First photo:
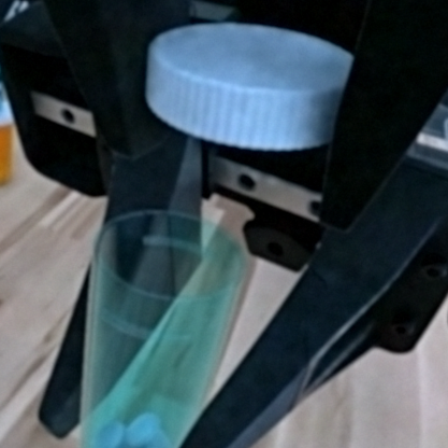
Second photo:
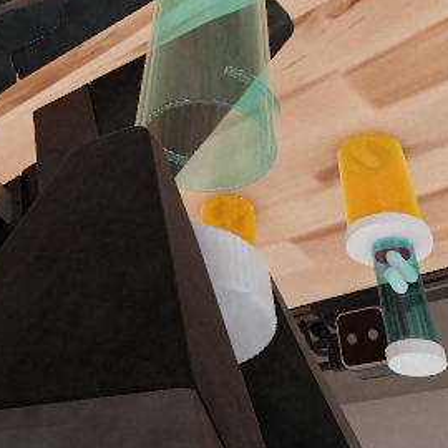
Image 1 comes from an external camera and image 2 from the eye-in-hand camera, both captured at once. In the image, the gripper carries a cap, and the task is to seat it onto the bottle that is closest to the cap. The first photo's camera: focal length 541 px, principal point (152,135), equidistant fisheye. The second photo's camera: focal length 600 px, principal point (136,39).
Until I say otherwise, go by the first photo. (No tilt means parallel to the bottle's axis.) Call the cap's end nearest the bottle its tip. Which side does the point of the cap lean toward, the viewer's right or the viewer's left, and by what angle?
The viewer's right, 5°
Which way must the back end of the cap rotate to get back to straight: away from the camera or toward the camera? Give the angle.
Away from the camera, 4°
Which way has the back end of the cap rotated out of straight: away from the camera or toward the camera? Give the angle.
Toward the camera, 4°
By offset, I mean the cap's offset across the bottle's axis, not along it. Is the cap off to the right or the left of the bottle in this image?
The right
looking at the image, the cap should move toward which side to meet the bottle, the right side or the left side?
the left side
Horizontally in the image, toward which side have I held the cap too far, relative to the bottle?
The right.
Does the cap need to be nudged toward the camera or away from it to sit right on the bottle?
Away from it
